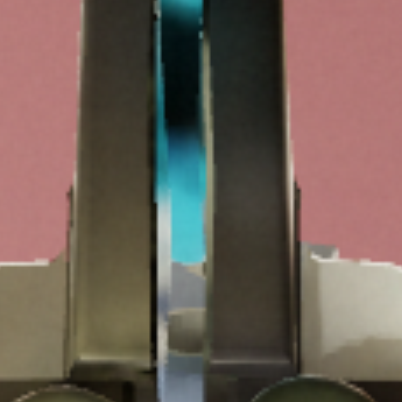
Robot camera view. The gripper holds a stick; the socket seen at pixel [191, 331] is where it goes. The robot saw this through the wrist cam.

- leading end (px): (189, 242)
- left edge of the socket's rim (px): (155, 332)
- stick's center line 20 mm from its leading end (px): (187, 122)
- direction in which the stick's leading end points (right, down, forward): [0.05, 0.67, 0.74]
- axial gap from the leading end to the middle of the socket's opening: 7.5 mm
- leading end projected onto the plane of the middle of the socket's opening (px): (190, 299)
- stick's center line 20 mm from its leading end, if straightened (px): (186, 77)

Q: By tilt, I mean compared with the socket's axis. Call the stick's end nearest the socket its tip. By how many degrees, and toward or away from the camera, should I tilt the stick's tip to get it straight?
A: 22 degrees, toward the camera.

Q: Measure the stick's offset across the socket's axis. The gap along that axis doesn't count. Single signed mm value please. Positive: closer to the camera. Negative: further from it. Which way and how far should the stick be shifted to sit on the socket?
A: 6.4

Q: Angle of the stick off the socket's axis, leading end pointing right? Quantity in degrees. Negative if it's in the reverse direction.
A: 0
